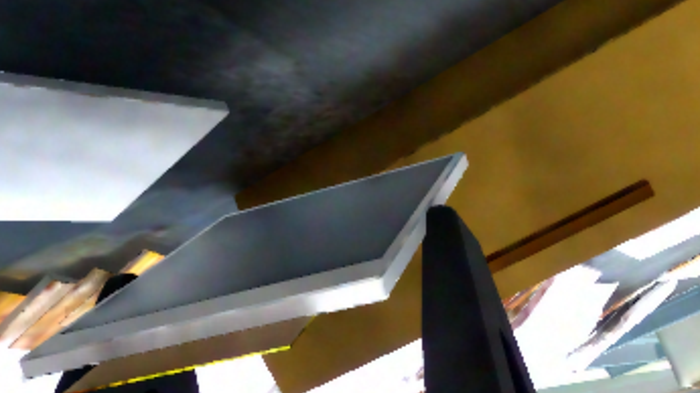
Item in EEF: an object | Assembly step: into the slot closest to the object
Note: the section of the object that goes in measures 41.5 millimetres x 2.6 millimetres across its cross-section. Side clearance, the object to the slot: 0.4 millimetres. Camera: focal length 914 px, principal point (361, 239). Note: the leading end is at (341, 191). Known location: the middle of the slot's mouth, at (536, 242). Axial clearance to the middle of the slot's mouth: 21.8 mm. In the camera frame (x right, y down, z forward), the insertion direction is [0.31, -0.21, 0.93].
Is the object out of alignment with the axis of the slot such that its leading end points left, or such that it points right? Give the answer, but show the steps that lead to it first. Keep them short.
Leading end at (341, 191)
50 mm back along its center line: (227, 306)
If it were straight, that would be at (187, 267)
The difference has a component of 36.6 px right
At about 8.48 px/mm, that's 36.6 / 8.48 = 4.3 mm
Its back end leans asin(4.3 / 50) = 5° that way, so its leading end points left
=> Left
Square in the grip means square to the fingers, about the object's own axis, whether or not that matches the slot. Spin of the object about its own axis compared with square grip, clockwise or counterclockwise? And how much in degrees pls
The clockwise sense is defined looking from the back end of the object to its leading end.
2° counterclockwise
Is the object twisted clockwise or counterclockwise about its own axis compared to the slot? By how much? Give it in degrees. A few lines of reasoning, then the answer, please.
Across its leading end, its midline runs from (339, 183) to (343, 198)
Matched to the slot, that would run from (337, 184) to (345, 197)
So it's rolled about 14° clockwise
=> 14° clockwise
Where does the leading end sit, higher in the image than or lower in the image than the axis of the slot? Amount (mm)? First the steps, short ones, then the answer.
Leading end at (341, 191), slot at (536, 242)
Gap along the axis ≈ 21.8 mm
Pushed straight in, it lands at (381, 171)
Its miss has a component of 61.9 px toward the top of the picture
Scale that way ≈ 5.57 px/mm
Offset = 61.9 / 5.57 = 11.1 mm
=> 11.1 mm higher
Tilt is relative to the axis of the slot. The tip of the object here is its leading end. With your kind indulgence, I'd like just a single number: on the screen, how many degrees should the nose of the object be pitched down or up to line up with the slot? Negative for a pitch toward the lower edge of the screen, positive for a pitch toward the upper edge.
-5°
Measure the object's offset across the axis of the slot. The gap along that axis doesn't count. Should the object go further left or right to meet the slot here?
right
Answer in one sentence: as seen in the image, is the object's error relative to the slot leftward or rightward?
Its error is leftward.
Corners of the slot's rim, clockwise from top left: (428, 284), (646, 177), (655, 195), (437, 301)
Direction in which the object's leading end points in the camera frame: [0.22, -0.30, 0.93]
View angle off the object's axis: 20°
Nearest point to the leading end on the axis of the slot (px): (517, 273)
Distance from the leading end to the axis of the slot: 30.2 mm
